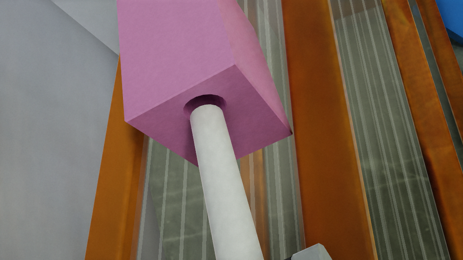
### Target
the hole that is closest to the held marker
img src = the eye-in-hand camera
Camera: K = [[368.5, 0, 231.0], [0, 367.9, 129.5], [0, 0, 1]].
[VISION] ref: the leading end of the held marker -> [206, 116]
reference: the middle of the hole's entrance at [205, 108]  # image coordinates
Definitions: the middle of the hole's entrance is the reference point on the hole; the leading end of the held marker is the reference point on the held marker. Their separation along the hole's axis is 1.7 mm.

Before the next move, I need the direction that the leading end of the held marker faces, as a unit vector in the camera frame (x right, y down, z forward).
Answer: [-0.21, -0.71, 0.67]

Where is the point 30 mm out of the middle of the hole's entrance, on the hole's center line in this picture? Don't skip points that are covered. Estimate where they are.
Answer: [226, 207]

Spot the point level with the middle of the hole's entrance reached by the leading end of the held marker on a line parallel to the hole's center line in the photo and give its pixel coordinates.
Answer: [205, 112]

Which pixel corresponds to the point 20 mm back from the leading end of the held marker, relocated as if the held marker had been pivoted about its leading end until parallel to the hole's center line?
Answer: [220, 179]

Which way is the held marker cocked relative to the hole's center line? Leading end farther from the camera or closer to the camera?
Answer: farther

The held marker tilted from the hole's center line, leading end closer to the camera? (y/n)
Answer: no

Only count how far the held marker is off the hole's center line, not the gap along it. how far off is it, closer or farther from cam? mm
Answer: farther, 1.6 mm

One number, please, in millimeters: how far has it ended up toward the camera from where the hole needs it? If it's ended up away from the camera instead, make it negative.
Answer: -1.6 mm
